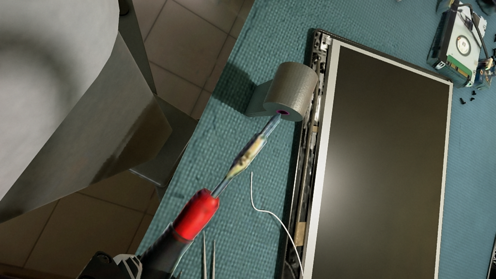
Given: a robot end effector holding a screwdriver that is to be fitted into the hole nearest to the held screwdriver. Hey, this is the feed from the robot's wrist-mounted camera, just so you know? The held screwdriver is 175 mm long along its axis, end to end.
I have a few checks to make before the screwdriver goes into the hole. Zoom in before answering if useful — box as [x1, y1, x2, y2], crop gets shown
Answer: [230, 60, 330, 160]
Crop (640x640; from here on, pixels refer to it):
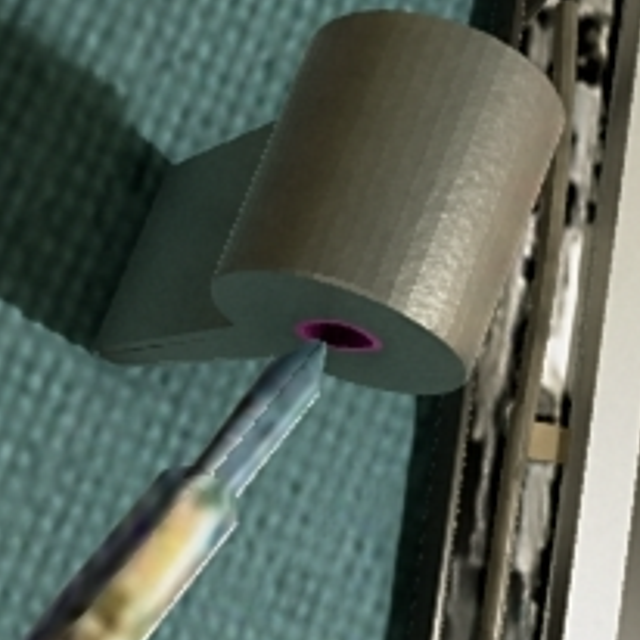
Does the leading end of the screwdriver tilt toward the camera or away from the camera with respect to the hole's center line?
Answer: toward
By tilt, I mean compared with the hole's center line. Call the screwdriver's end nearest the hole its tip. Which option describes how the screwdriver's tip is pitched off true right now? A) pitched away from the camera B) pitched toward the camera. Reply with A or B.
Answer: B
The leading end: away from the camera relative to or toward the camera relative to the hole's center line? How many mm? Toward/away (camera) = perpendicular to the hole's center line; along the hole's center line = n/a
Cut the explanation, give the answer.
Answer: toward, 4 mm
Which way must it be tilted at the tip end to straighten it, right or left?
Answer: left
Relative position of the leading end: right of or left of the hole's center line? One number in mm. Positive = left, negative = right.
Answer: 1
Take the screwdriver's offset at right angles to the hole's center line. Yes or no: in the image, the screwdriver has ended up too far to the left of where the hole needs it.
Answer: Yes
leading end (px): (320, 340)
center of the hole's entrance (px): (336, 336)
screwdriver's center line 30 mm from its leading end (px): (158, 561)
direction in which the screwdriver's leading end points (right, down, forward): [0.59, -0.80, 0.07]
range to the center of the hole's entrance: 15.5 cm
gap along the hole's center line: 2 mm
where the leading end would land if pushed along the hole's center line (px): (327, 321)
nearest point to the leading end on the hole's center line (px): (328, 355)
